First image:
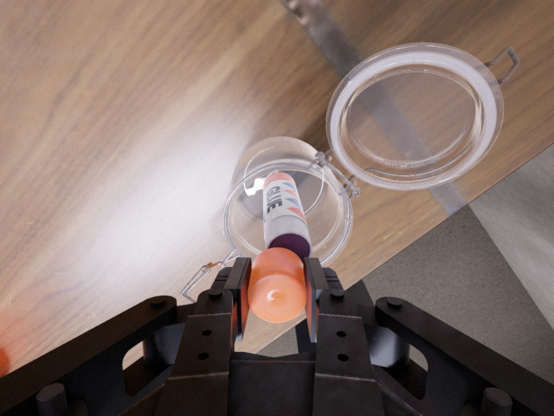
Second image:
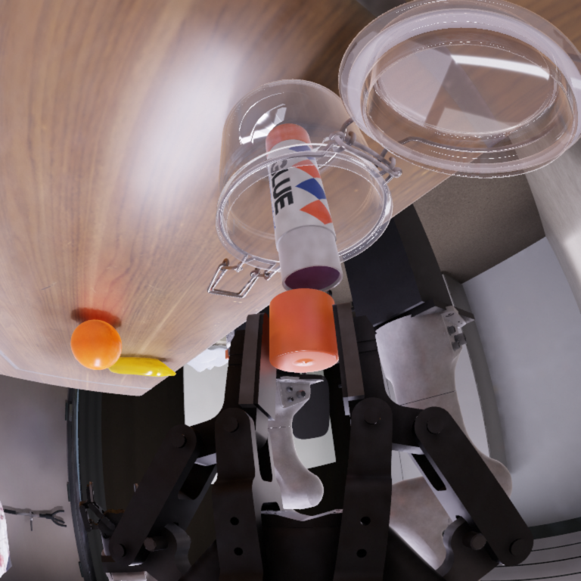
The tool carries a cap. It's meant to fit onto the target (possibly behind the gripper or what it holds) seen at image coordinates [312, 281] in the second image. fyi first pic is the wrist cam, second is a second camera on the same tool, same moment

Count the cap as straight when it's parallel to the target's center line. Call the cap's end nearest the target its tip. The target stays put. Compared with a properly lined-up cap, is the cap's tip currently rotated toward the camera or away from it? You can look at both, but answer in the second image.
The tip is rotated 7° away from the camera.

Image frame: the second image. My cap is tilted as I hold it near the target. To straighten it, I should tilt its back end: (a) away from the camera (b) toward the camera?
a

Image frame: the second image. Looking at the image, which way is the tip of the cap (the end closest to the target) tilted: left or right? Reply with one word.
right

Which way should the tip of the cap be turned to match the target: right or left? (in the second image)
Left

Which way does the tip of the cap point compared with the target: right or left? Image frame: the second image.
Right

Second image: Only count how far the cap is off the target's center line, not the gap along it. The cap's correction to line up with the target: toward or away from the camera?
Toward

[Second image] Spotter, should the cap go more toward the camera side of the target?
Yes

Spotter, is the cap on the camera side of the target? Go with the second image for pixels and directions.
No

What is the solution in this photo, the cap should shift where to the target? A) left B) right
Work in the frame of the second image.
B

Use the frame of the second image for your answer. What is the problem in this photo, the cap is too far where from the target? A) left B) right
A
